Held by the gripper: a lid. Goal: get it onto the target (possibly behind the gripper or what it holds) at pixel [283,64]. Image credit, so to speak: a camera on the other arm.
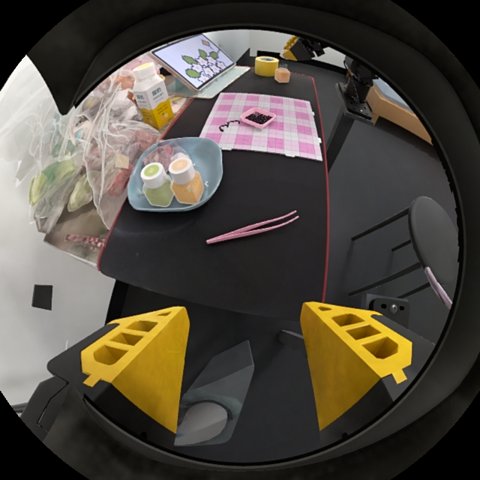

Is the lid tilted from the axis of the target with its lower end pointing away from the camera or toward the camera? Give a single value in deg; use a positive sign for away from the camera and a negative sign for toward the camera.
8

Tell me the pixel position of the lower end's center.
x=285, y=57

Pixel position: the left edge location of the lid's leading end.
x=279, y=55

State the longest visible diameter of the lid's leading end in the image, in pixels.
11 px

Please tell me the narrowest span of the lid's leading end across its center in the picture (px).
3 px

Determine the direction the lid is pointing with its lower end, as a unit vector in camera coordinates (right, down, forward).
[-0.18, 0.20, 0.96]

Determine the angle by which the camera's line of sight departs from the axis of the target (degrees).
74 degrees

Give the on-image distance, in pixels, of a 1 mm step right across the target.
0.4

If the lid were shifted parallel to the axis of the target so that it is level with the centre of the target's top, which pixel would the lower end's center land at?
x=284, y=65
